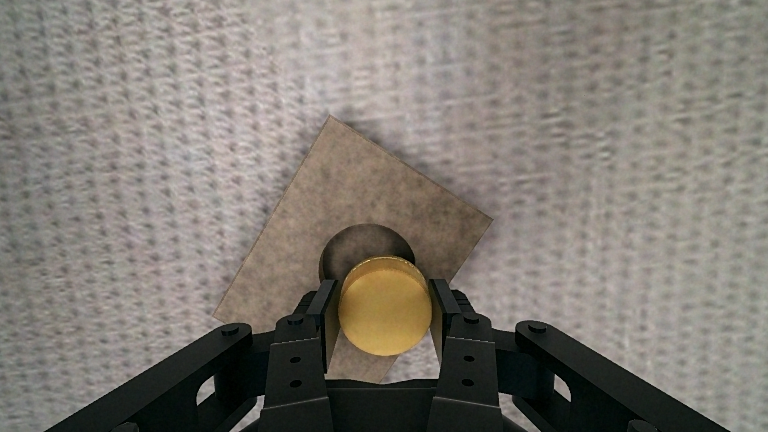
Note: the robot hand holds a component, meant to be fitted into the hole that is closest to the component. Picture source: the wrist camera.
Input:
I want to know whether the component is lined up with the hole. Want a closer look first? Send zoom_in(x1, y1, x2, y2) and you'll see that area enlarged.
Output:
zoom_in(230, 140, 470, 380)
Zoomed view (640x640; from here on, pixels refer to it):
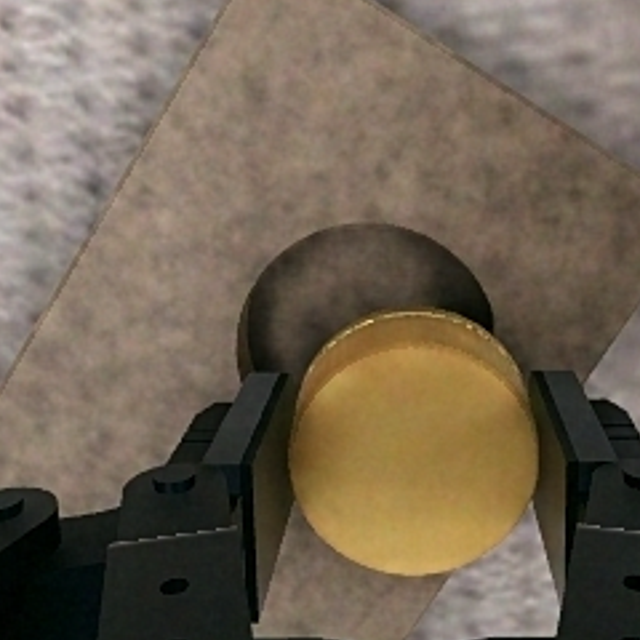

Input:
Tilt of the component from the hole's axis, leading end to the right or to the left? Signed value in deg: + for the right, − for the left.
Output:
0

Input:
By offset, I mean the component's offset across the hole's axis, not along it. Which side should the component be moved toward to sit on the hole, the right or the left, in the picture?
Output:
left

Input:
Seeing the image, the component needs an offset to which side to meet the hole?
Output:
The left
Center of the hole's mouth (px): x=367, y=351
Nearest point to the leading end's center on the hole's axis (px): x=366, y=356
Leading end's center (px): x=412, y=416
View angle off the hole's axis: 19°

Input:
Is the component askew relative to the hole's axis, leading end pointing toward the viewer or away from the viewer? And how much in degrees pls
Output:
Toward, 1°
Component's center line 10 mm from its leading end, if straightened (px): x=413, y=441

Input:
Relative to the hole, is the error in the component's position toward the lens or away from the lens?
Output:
Away from the lens

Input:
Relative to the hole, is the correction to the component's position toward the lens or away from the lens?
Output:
Toward the lens
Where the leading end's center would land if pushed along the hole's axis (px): x=412, y=410
